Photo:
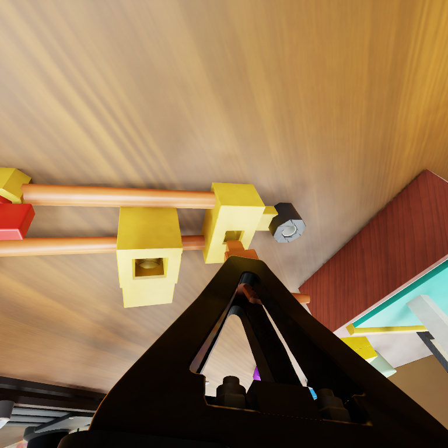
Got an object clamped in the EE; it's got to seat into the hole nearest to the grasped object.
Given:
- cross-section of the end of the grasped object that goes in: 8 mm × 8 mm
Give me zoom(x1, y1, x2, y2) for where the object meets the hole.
zoom(180, 200, 280, 300)
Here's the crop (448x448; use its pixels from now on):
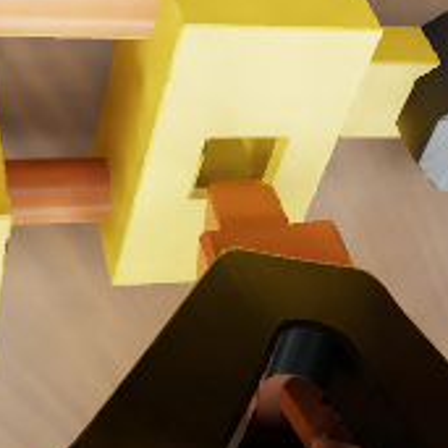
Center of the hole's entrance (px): [237, 168]
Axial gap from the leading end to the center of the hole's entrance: 4.1 mm

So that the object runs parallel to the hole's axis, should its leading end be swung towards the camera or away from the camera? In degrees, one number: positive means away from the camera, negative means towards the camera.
-9
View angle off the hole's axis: 50°
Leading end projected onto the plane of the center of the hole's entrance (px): [223, 173]
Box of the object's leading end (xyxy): [202, 173, 262, 222]
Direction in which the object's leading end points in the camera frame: [-0.21, -0.56, 0.80]

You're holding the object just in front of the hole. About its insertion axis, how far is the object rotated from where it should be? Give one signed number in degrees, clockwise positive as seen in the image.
-7°
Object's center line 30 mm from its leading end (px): [304, 391]
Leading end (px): [231, 198]
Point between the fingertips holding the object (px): [275, 334]

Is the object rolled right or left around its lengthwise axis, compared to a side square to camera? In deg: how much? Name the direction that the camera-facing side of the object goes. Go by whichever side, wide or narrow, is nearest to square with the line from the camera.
Right, 20°
